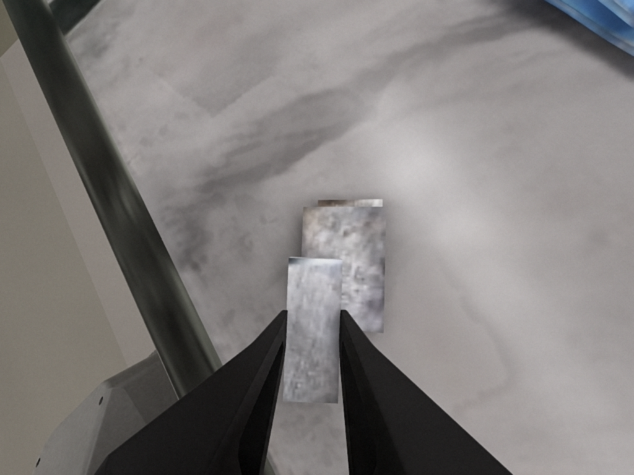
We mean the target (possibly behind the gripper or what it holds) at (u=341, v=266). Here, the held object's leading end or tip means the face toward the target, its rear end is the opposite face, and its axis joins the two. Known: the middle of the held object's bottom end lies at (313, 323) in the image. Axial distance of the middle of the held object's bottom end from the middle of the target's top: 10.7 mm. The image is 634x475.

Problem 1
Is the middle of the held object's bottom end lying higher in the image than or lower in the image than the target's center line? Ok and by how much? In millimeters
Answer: lower, 30.9 mm
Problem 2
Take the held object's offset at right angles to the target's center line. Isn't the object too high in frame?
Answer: No
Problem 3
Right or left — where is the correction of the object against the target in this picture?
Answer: Right
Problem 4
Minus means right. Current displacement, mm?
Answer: 15.0 mm
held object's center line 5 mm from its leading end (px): (313, 327)
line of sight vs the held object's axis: 21 deg
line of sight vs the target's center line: 7 deg
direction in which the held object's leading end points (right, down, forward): [0.01, 0.03, 1.00]
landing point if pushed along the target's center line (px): (317, 317)
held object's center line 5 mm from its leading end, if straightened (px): (311, 327)
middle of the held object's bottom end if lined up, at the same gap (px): (340, 268)
